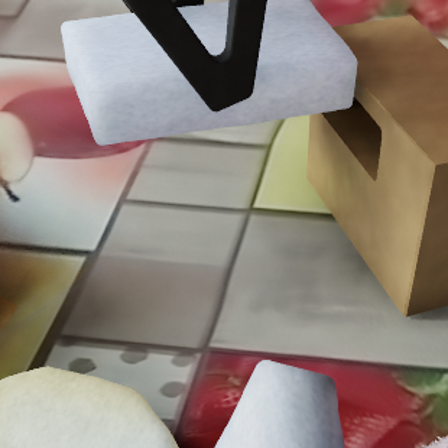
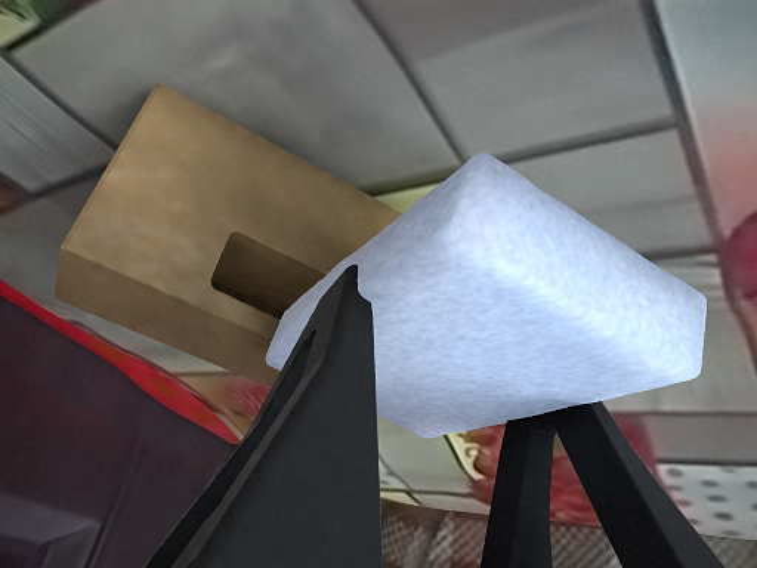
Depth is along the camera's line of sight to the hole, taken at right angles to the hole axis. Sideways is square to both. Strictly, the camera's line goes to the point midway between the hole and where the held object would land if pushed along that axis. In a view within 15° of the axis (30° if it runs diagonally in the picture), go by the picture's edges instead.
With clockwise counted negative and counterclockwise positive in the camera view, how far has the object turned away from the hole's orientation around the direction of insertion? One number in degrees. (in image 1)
-2°

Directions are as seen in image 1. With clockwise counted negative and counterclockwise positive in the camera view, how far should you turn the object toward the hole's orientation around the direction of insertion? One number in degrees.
+2°

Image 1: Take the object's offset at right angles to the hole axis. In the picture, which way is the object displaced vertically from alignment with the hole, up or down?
Up
